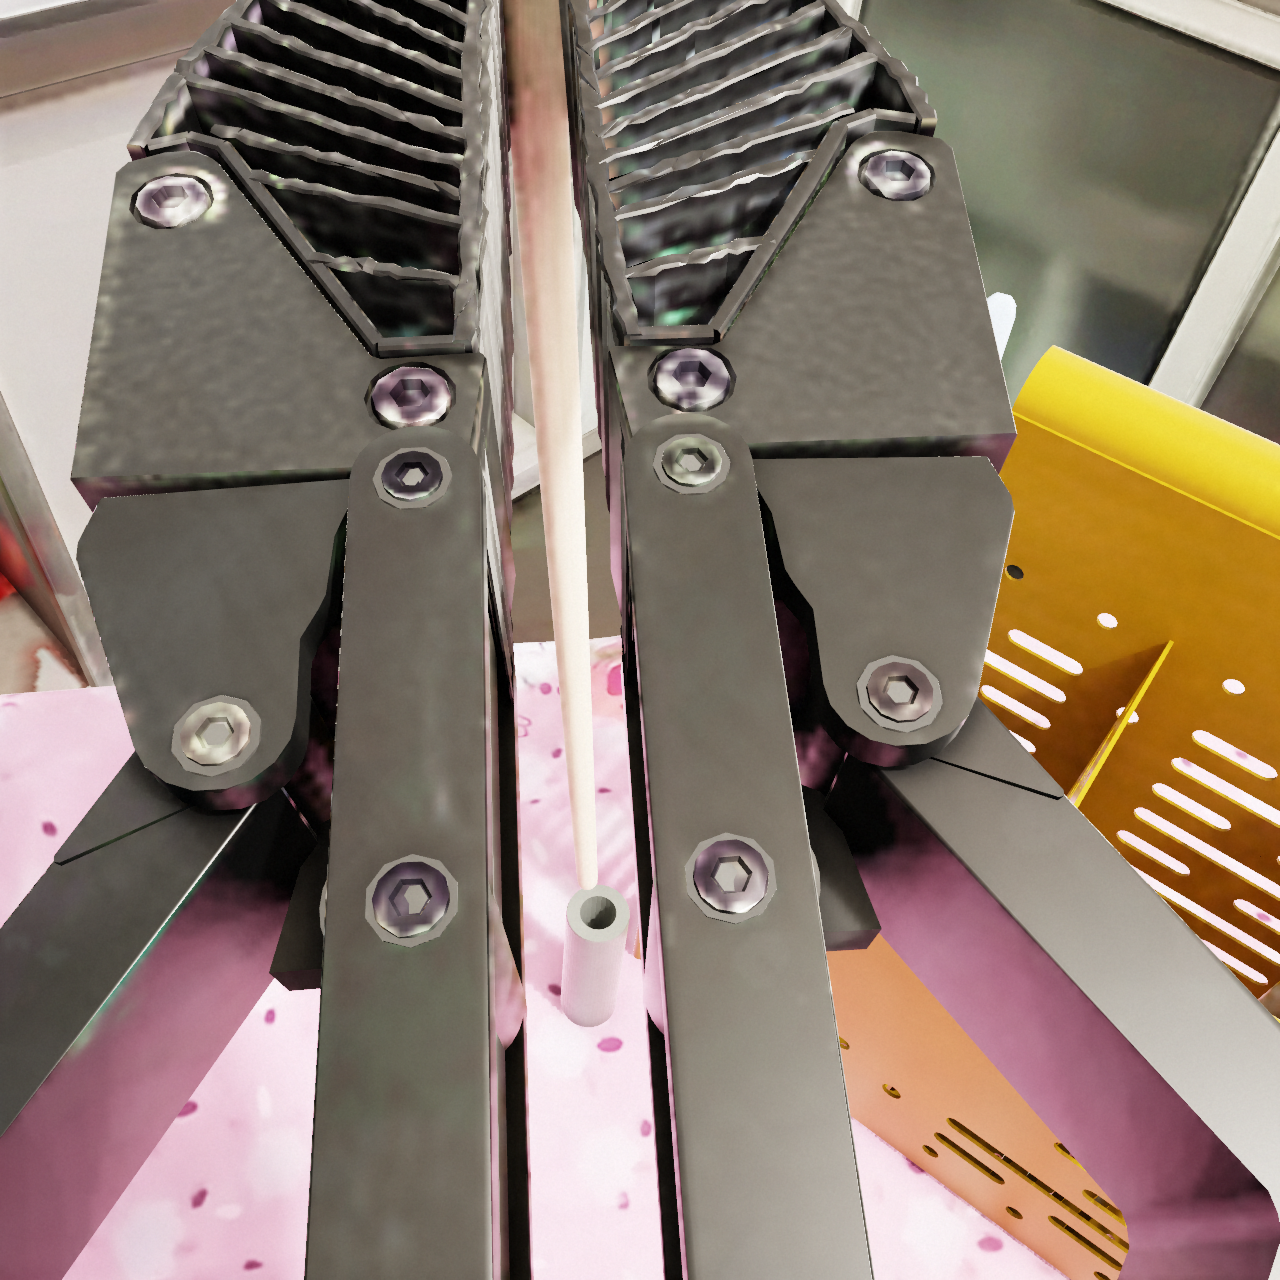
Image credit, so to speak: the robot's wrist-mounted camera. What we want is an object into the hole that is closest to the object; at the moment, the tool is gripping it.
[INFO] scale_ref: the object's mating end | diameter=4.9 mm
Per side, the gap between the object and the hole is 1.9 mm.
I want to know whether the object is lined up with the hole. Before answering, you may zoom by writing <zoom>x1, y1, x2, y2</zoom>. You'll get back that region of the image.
<zoom>490, 800, 680, 990</zoom>
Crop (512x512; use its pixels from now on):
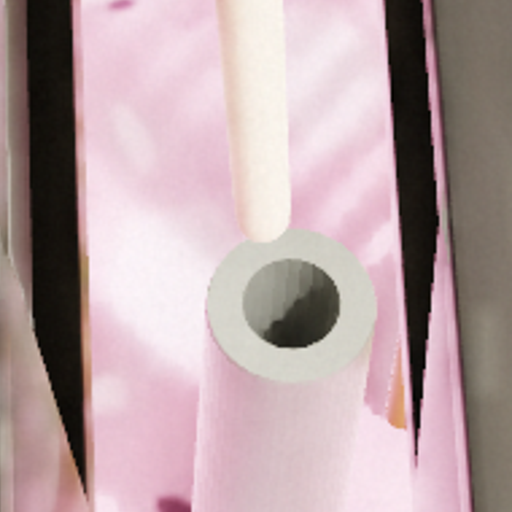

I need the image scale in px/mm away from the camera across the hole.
10.4

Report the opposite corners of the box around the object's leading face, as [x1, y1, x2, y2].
[236, 199, 290, 247]

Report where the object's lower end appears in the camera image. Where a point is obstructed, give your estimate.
(263,223)

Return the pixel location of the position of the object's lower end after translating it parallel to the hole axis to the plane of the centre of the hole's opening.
(253,329)

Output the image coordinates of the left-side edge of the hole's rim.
(242,298)

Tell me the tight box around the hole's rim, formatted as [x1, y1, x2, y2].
[242, 258, 340, 349]

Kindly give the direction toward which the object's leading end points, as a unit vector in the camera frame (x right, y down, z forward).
[0.00, 0.65, 0.76]

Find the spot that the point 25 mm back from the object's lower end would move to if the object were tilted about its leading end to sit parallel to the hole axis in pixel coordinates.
(277,64)

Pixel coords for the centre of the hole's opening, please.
(291,303)

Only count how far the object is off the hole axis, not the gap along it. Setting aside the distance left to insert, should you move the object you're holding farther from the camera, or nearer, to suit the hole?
Farther

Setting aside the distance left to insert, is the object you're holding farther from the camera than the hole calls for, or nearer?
Nearer

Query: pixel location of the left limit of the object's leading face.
(236,222)

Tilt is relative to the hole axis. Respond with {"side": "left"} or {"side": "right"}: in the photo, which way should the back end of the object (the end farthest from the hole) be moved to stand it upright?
{"side": "right"}

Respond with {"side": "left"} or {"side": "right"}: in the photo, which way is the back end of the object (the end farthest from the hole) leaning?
{"side": "left"}

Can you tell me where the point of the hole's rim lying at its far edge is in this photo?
(295,258)

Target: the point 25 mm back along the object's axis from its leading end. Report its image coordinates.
(252,62)

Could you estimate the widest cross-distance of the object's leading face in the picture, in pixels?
54 px

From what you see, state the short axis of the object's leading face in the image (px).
48 px

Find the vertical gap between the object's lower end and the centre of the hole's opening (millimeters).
19 mm
